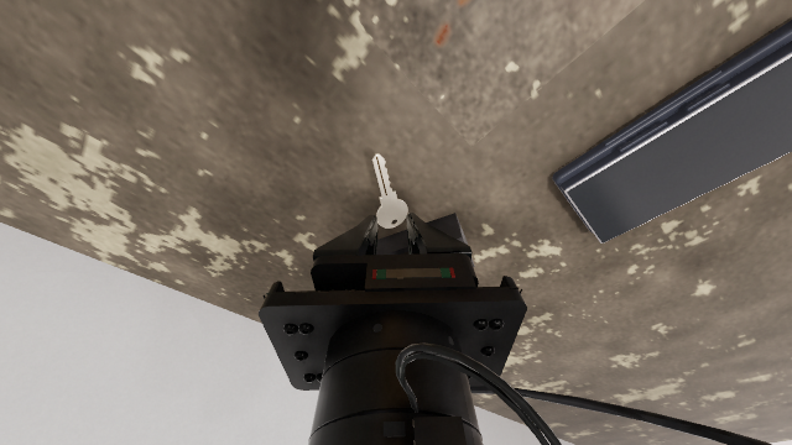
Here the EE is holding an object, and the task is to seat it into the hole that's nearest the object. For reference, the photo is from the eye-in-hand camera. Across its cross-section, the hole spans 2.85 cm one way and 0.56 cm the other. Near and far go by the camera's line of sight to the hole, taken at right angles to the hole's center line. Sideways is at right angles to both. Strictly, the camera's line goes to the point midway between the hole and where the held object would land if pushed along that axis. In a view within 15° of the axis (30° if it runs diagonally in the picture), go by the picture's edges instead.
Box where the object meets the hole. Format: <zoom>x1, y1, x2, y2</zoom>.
<zoom>280, 110, 460, 290</zoom>
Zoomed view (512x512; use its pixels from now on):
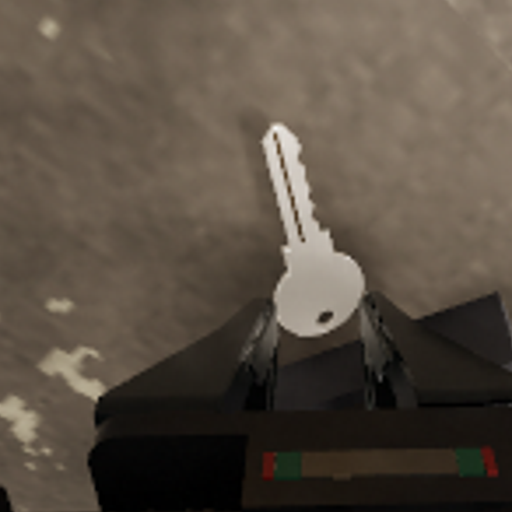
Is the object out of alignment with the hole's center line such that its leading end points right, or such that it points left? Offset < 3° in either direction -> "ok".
left
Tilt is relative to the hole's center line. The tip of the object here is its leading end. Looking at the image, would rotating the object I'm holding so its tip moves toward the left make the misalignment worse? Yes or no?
Yes
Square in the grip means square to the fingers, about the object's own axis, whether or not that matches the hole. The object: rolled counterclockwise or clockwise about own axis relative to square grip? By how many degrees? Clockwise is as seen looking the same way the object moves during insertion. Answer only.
counterclockwise, 23.5°
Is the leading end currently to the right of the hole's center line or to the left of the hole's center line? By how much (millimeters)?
right, 6.1 mm
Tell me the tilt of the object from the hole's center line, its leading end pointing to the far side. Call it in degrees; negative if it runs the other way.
7.8
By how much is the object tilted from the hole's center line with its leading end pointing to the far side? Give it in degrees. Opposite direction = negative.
7.8
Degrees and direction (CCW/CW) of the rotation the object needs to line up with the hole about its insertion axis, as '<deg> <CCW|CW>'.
23.6 CW
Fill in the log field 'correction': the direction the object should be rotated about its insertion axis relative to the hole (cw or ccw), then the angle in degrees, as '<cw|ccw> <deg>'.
cw 23.6
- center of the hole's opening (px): (346, 400)
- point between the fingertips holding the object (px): (321, 321)
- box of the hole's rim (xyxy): [301, 378, 393, 421]
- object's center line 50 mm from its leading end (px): (286, 170)
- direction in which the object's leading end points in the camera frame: [0.19, 0.73, 0.66]
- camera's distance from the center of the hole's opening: 22.1 cm
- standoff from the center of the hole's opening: 25.5 mm
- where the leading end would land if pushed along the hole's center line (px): (365, 391)
